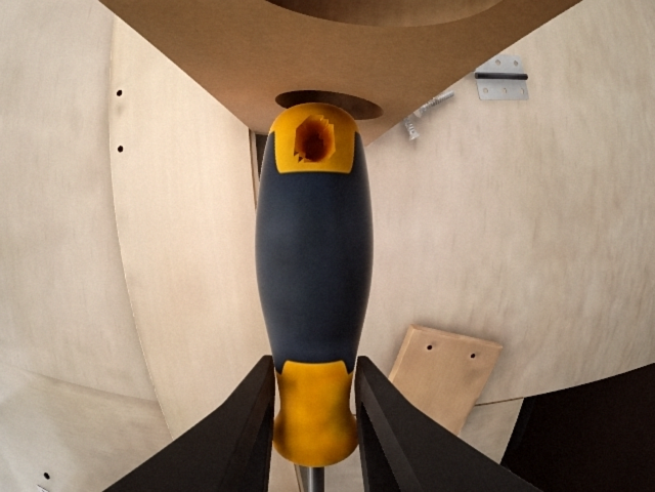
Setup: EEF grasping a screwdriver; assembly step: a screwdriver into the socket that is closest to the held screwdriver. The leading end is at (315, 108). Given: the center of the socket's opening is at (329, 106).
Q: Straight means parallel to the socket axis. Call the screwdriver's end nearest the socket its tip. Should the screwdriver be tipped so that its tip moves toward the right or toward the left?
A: Its tip should move toward the right.
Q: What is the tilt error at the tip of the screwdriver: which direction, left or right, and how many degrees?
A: Left, 6°
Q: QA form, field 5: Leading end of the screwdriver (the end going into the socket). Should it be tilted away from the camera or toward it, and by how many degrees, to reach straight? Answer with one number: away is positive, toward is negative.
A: -8°
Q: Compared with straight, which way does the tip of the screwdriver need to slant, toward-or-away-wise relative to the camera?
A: Toward the camera
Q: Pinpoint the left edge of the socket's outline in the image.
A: (273, 100)
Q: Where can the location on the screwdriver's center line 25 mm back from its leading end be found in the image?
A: (314, 188)
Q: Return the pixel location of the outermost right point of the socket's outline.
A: (384, 115)
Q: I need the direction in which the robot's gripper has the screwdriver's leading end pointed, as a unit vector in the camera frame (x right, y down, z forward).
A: [0.00, -1.00, -0.03]
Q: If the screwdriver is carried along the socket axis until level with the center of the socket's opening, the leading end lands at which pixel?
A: (315, 105)
